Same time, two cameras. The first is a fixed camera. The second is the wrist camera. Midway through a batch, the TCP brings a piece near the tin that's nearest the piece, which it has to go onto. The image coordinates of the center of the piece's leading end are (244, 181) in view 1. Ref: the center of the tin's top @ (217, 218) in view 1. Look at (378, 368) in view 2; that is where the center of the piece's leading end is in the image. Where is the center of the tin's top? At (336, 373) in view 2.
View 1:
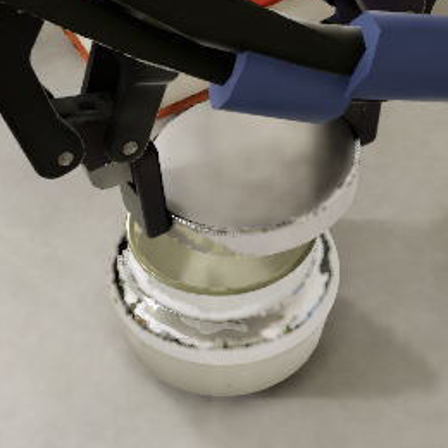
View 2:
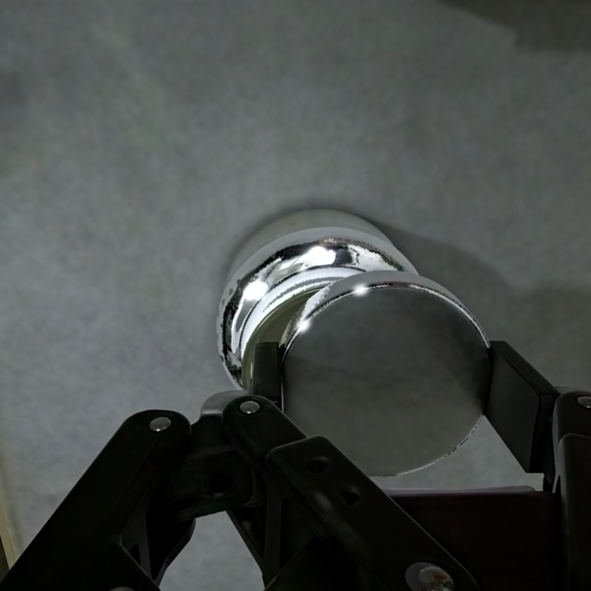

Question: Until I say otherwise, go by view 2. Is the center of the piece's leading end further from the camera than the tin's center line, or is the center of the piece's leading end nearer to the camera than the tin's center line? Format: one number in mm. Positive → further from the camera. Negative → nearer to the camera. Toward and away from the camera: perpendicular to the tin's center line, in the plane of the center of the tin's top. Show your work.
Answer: View 2: leading end at (378, 368), tin at (336, 373)
View 1: leading end at (244, 181), tin at (217, 218)
Let g be the gap along the axis, d the offset away from view 2's camera, and s the offset to the right in view 2
s ≈ 13.3 mm
In view 2 it looks 1.7 mm out along the axis: 0.54 g + 0.84 d - 0.06 s = 1.7
In view 1 it looks 11.9 mm out along the axis: 0.62 g - 0.52 d + 0.58 s = 11.9
Solving: g = 6.0 mm, d = -0.9 mm
So: -0.9
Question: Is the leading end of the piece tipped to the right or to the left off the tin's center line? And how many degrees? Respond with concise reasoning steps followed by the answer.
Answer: Leading end at (378, 368)
10 mm back along its center line: (384, 383)
If it were straight, that would be at (385, 385)
The difference has a component of 0.8 px to the left
At about 3.43 px/mm, that's 0.8 / 3.43 = 0.2 mm
Its tail end leans asin(0.2 / 10) = 1° that way, so its leading end points to the right
So: 1° right
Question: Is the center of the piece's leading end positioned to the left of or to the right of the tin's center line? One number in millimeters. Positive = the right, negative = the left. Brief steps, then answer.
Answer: Leading end at (378, 368), tin at (336, 373)
Gap along the axis ≈ 6.0 mm
Pushed straight on, it lands at (374, 358)
Its miss has a component of 41.5 px to the right
Scale that way ≈ 3.12 px/mm
Offset = 41.5 / 3.12 = 13.3 mm
So: 13.3
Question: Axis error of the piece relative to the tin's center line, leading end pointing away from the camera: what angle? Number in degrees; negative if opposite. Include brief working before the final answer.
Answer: If it were straight, the piece would be seen about 33° from end-on
It's seen about 29° from end-on
Its tail end leans 33 - 29 = 4° nearer to the camera, so its leading end points further from the camera
So: 4
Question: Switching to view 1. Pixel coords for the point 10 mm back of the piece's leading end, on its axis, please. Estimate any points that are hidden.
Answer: (243, 159)
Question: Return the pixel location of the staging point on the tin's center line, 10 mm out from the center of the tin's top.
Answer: (217, 198)
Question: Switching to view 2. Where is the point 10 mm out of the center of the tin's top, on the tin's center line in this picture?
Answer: (340, 390)
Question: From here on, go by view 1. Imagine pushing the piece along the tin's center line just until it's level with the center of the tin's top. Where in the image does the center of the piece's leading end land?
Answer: (244, 193)
